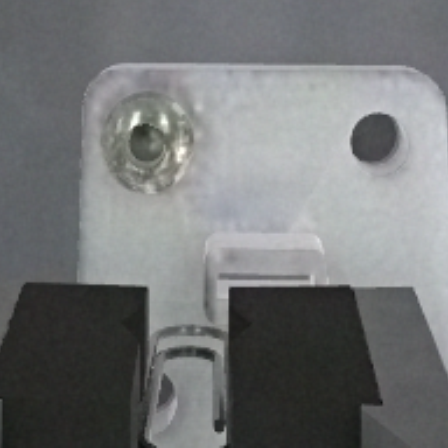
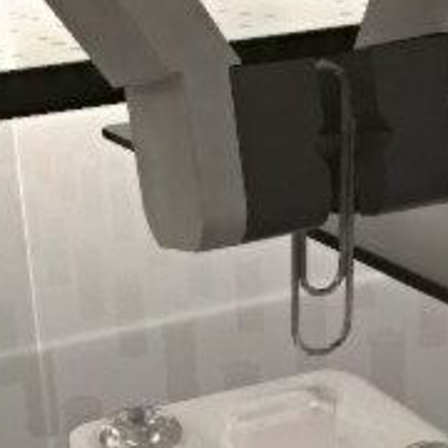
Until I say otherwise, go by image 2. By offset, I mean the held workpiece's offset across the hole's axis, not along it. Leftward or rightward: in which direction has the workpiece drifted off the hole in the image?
Rightward
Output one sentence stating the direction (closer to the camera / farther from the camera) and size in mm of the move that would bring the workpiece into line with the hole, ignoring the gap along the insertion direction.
Move it 5.6 mm closer to the camera.
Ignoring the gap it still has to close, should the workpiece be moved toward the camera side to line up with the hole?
Yes
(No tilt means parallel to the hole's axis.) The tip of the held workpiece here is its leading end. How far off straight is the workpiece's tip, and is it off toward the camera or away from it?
6°, away from the camera
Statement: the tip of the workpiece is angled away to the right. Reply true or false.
false
